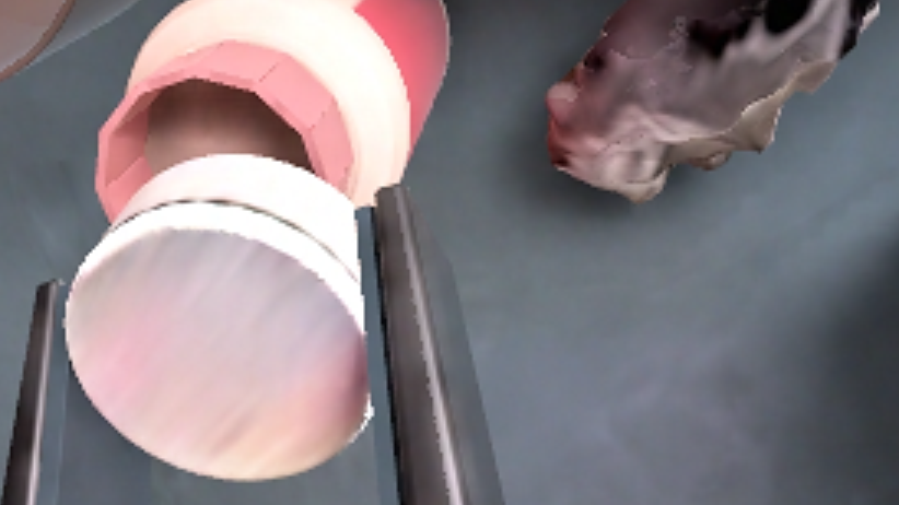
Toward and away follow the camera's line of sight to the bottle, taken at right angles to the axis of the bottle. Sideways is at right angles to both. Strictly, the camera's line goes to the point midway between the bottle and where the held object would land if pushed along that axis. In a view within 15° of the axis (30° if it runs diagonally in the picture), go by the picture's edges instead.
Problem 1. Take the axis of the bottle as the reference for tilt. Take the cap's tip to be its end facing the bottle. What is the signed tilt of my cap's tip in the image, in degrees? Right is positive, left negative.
-6°
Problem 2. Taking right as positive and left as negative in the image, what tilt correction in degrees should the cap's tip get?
6°
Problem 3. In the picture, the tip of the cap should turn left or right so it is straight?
right
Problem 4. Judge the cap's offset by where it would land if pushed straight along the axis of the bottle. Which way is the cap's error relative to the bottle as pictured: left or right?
Right
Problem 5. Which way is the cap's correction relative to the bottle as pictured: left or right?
Left
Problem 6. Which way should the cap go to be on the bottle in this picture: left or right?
left
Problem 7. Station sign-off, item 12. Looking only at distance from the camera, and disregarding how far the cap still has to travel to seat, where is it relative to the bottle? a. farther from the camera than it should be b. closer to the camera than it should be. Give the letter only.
a
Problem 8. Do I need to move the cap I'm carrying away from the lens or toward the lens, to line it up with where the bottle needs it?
I need to move it toward the lens.
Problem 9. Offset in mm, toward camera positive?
-6.6 mm
